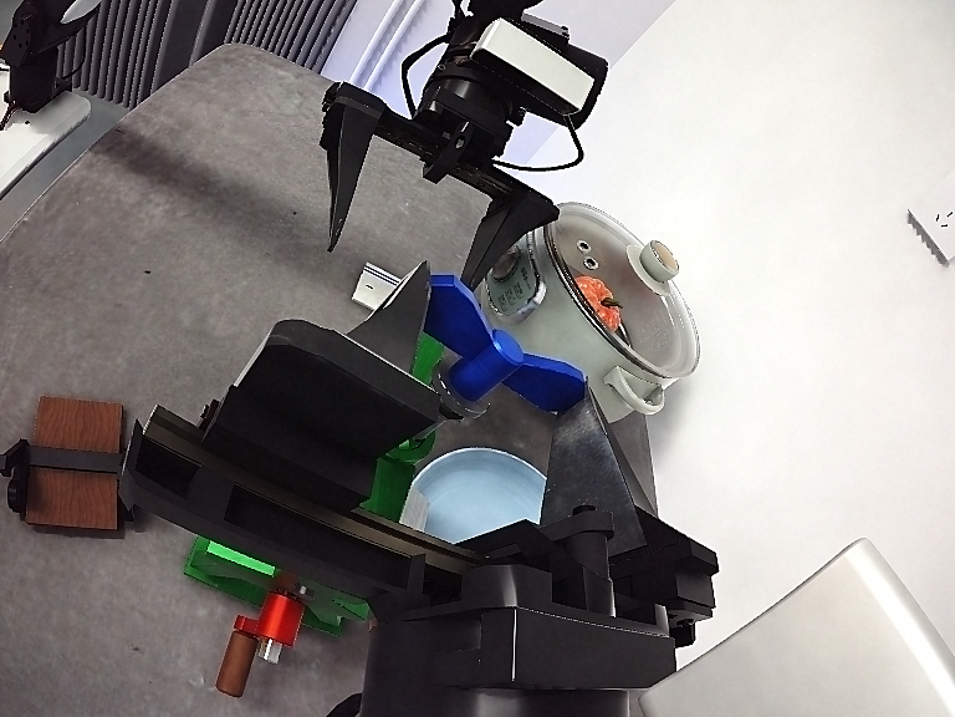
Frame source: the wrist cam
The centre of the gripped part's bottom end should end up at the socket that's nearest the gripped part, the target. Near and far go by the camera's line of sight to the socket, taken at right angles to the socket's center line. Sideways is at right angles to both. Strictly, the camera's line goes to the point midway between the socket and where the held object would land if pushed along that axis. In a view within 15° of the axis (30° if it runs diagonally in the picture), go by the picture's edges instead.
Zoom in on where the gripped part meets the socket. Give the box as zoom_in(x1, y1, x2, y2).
zoom_in(340, 370, 480, 510)
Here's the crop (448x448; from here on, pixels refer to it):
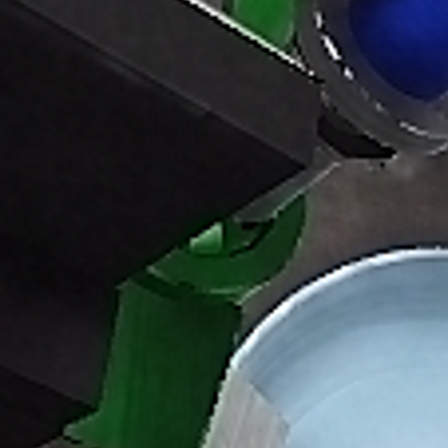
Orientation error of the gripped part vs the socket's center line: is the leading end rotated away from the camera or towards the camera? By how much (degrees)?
towards, 15°
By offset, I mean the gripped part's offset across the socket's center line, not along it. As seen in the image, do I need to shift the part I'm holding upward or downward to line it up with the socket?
upward
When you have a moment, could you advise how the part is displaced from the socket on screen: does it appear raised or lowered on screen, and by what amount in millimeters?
Lowered, 3.1 mm
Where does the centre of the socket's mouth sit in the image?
[201, 176]
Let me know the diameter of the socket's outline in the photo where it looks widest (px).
166 px
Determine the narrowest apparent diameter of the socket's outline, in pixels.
134 px
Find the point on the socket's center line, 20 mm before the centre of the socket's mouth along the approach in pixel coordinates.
[277, 105]
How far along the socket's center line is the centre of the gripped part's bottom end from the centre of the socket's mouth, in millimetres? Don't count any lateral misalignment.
4.1 mm
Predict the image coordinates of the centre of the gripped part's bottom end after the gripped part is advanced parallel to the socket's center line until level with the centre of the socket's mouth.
[215, 197]
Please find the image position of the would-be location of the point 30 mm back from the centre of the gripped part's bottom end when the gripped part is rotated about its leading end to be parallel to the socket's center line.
[357, 72]
